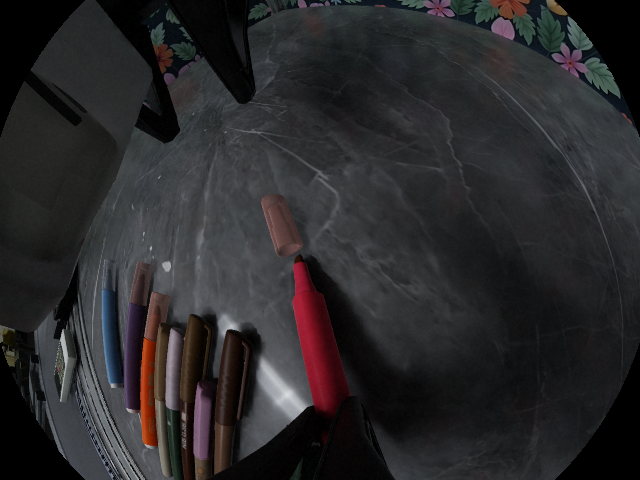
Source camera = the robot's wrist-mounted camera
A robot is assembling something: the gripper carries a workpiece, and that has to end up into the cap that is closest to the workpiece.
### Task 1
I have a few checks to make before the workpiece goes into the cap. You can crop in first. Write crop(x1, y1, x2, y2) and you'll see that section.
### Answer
crop(250, 210, 350, 310)
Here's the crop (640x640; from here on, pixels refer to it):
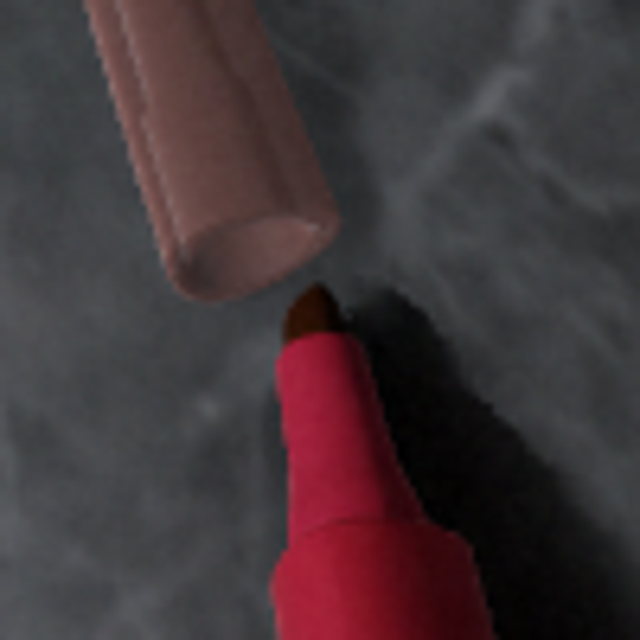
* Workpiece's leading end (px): (309, 286)
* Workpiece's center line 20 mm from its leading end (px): (353, 489)
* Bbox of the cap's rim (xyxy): [190, 221, 310, 288]
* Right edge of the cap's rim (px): (309, 233)
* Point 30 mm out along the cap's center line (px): (373, 583)
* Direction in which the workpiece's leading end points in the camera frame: [-0.22, -0.74, 0.64]
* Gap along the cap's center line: 4.2 mm
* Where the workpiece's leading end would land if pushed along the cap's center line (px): (293, 244)
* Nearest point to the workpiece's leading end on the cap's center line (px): (266, 298)
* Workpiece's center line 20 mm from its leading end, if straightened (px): (393, 502)
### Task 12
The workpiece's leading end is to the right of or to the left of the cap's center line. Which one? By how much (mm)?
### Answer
3.8 mm right
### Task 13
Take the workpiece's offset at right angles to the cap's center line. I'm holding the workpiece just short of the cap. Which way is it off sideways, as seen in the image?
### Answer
Right.
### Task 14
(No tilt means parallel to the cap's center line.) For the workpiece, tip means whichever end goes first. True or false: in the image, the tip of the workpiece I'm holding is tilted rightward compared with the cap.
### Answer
True
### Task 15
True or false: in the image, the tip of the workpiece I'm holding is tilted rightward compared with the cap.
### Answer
True
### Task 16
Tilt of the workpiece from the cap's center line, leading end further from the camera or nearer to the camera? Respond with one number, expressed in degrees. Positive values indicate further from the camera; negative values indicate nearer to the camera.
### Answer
14
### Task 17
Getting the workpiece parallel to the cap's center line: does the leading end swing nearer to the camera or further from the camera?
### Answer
Nearer
